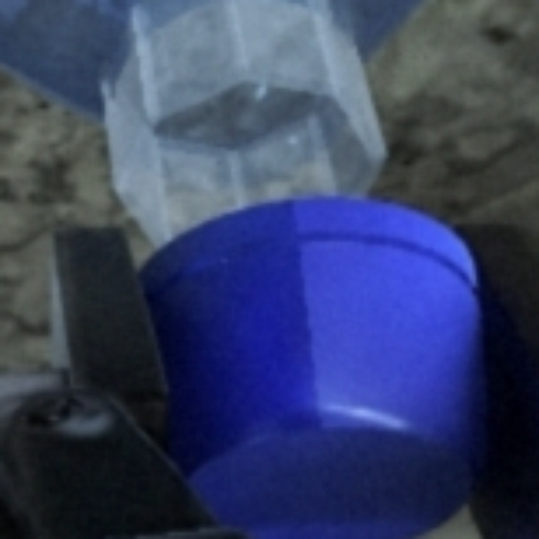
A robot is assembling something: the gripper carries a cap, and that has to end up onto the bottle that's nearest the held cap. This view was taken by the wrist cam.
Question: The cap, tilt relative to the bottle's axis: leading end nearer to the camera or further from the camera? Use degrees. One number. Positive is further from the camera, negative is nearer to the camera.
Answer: -11

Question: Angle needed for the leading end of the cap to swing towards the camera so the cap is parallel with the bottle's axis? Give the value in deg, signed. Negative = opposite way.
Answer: -11

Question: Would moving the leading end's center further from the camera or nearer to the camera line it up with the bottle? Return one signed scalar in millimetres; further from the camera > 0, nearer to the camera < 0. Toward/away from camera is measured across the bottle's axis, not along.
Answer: -2.7

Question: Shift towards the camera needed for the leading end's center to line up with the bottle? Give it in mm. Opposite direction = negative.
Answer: 2.7

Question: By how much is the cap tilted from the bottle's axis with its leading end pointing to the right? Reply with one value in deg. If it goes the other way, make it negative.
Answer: 4

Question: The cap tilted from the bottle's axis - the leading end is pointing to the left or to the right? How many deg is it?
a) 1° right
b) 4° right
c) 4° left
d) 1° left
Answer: b

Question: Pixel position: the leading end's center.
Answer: (295, 289)

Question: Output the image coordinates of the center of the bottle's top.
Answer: (249, 173)

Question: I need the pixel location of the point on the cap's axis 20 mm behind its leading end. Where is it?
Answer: (320, 482)

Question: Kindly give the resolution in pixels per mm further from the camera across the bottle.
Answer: 7.5

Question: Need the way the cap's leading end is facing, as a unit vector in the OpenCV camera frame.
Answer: [0.02, -0.84, 0.54]

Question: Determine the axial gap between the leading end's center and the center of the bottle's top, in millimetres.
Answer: 14.0 mm

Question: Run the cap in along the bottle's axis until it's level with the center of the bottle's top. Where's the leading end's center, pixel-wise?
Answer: (274, 188)
